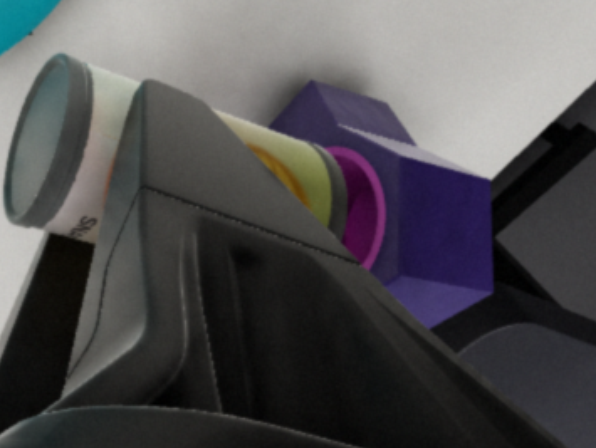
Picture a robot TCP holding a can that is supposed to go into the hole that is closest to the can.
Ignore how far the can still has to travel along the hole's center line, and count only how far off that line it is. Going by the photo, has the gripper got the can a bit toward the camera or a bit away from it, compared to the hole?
A bit toward the camera, 17.0 mm.
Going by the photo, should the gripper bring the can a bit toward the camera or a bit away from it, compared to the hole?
A bit away from the camera, 17.0 mm.
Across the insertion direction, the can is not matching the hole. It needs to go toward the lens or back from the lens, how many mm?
Back from the lens, 17.0 mm.
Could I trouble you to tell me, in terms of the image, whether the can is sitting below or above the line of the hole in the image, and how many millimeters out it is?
Below, 0.7 mm
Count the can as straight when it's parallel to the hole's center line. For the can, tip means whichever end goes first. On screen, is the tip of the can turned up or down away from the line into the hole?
down
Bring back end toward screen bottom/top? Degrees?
Toward screen bottom, 3°
